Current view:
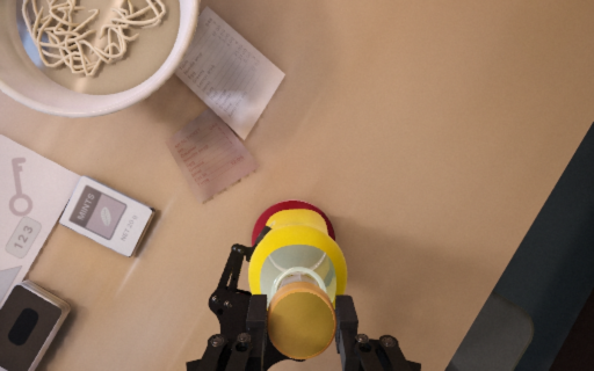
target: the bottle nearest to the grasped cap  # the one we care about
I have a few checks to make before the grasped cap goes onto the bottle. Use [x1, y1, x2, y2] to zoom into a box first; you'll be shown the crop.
[220, 221, 370, 371]
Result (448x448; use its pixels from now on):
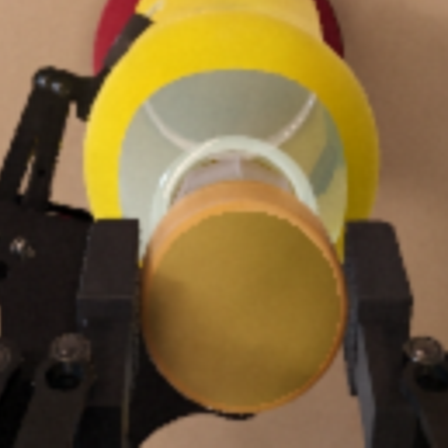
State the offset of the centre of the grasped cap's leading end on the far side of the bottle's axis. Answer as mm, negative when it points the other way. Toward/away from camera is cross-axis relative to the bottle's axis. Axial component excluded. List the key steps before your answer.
Leading end at (240, 280), bottle at (235, 242)
Gap along the axis ≈ 27.9 mm
Pushed straight on, it lands at (236, 227)
Its miss has a component of 15.0 px to the near side
Scale that way ≈ 5.51 px/mm
Offset = 15.0 / 5.51 = 2.7 mm
Answer: -2.7
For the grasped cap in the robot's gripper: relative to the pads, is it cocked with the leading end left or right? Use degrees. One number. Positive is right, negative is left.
0
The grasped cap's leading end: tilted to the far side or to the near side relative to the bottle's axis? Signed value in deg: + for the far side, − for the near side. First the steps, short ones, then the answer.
If it were straight, the grasped cap would be seen about 19° from end-on
It's seen about 13° from end-on
Its tail end leans 19 - 13 = 6° to the near side, so its leading end points to the far side
Answer: 6
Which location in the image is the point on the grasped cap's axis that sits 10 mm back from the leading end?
(242, 296)
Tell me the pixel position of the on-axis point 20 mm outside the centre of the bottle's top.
(237, 280)
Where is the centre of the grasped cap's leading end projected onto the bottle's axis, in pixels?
(238, 298)
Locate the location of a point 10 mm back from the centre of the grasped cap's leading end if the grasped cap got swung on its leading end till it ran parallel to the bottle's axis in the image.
(241, 303)
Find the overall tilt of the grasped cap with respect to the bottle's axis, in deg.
6
